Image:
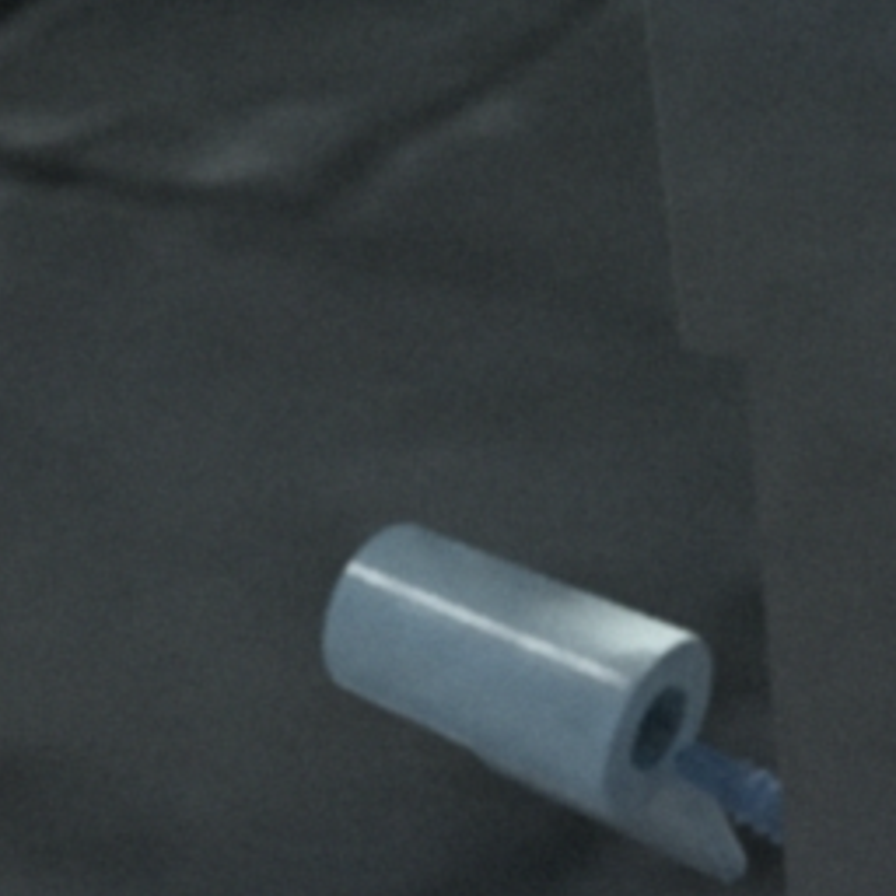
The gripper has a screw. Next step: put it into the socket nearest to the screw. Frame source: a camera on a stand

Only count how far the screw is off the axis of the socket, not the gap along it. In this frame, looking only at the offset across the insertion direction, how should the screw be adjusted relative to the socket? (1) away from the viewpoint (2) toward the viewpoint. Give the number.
2

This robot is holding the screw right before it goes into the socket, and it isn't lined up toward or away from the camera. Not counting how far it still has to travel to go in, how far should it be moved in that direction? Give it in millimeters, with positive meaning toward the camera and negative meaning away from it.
+4 mm

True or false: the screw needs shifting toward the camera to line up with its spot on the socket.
True

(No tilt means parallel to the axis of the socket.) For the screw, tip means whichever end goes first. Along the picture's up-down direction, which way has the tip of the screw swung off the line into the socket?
Upward

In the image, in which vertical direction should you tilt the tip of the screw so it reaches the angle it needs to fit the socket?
Down

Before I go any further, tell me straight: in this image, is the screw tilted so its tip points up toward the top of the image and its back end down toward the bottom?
Yes

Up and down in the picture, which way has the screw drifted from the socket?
Down

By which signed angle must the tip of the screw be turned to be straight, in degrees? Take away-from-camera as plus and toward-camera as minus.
+7°
